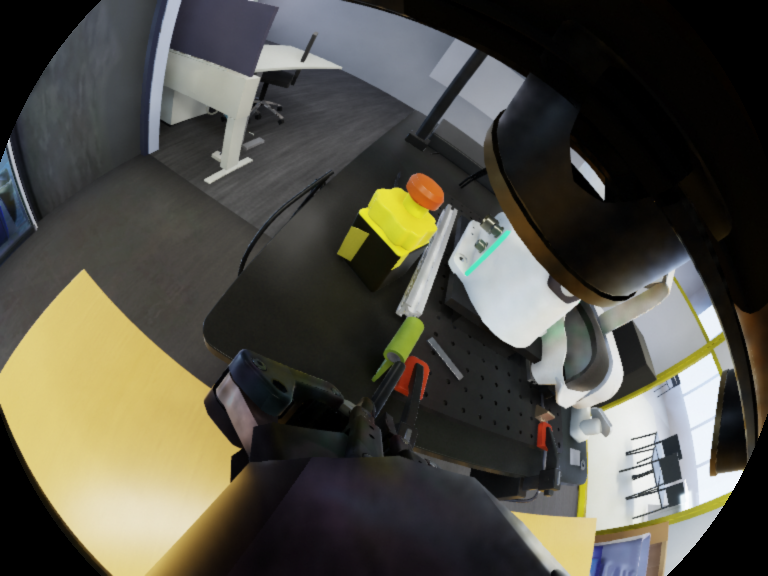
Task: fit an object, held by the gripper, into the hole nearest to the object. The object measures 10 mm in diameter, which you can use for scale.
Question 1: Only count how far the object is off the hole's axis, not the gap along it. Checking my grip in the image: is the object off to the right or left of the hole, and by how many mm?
Right, 7.4 mm
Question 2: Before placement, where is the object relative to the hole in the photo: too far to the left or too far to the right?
It's too far to the right.
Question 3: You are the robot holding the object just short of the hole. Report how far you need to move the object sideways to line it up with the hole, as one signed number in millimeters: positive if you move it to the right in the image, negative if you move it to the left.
-7.4 mm
